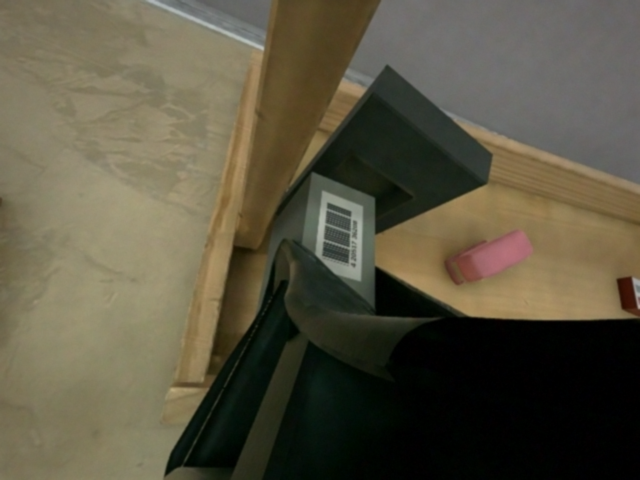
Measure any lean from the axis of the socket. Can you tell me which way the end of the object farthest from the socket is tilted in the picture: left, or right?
Right
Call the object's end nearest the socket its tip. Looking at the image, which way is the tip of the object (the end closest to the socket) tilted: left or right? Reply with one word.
left
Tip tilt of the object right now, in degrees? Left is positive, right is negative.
+16.2°
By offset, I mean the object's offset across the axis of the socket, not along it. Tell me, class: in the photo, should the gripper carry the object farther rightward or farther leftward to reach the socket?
It should carry it farther rightward.
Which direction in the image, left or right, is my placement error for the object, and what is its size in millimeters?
Left, 13.8 mm
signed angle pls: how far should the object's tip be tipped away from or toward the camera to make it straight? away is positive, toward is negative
-6.5°
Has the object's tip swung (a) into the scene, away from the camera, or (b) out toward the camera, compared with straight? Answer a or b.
a
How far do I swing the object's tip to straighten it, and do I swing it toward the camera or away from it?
6.5°, toward the camera
